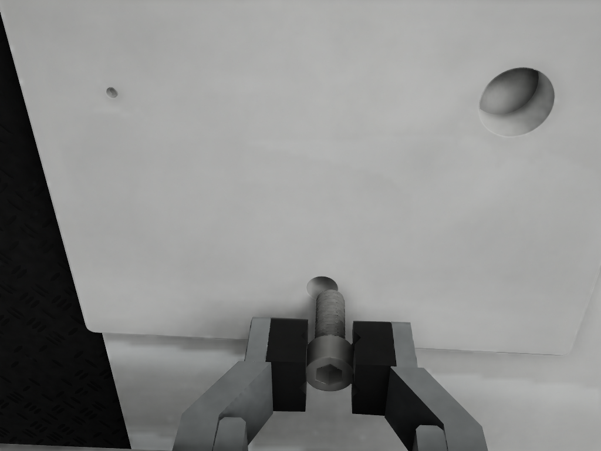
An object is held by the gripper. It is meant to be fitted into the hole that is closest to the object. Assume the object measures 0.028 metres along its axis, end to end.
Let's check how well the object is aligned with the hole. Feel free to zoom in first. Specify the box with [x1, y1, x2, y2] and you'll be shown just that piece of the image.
[280, 270, 400, 390]
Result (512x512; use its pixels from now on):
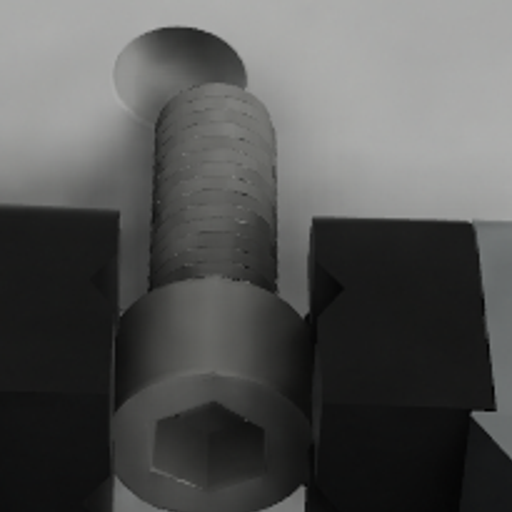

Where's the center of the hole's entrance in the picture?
(179, 80)

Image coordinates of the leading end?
(215, 129)

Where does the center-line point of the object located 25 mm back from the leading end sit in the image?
(211, 408)

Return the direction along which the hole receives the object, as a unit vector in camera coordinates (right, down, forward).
[0.07, -0.55, 0.83]

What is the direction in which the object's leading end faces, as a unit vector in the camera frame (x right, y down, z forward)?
[0.05, -0.57, 0.82]

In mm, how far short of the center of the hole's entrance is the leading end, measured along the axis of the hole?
1.4 mm

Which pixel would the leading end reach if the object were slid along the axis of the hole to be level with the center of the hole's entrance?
(216, 116)

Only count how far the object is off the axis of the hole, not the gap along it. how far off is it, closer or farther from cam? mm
farther, 3.0 mm

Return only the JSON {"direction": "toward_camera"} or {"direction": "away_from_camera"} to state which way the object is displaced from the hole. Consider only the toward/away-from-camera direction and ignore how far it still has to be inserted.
{"direction": "away_from_camera"}

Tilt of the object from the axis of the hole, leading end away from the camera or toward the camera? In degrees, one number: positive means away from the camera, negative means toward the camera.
-1

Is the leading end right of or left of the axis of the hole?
Right

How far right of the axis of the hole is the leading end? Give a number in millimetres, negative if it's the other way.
2.7

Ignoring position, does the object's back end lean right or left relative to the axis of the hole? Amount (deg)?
Right, 1 degree

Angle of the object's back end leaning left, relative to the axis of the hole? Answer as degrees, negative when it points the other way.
-1

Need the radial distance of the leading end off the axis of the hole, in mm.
4.0 mm
